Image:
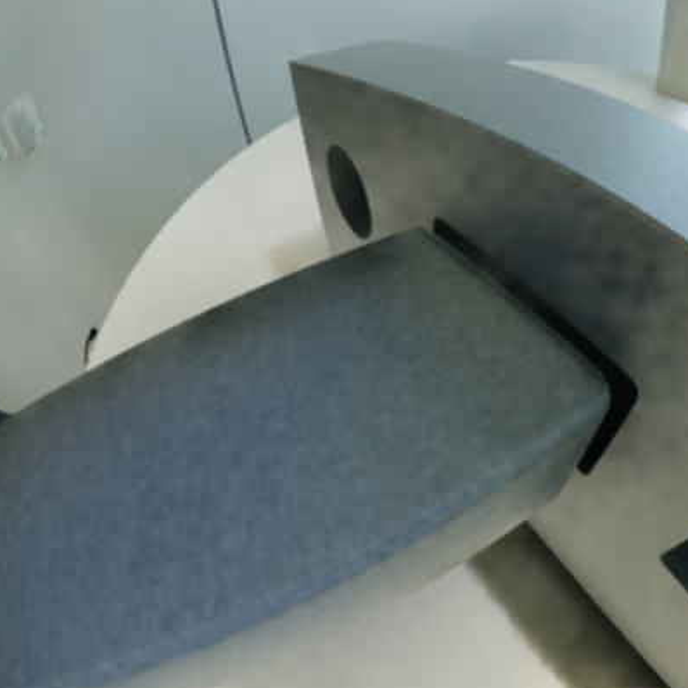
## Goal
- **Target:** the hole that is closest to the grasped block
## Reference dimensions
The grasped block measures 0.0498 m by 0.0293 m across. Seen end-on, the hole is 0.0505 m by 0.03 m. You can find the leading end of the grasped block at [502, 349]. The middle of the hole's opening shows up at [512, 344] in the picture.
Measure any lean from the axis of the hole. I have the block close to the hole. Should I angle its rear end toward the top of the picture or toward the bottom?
Bottom

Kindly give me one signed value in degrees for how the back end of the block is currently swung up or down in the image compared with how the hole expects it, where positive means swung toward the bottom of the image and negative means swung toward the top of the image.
-2°

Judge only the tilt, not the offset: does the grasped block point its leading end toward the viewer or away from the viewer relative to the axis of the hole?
Away

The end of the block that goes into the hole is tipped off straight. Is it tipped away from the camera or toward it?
away

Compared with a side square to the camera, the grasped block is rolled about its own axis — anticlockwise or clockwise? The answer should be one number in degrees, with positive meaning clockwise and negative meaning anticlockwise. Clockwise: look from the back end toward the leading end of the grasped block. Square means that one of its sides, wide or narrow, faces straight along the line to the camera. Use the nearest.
-33

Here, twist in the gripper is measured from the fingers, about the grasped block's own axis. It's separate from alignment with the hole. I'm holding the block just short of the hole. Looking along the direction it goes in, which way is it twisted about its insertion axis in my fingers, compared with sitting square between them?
Counterclockwise

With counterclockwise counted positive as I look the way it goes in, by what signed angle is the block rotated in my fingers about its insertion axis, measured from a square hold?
2°

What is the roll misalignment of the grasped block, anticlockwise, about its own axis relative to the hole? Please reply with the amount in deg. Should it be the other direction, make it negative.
2

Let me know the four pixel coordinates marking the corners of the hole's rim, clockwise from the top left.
[432, 212], [643, 389], [585, 478], [437, 319]

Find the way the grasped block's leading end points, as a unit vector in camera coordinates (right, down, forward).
[0.84, -0.41, 0.36]

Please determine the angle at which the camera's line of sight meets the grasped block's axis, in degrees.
60

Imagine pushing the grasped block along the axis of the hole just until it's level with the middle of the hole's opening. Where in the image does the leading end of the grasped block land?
[512, 343]
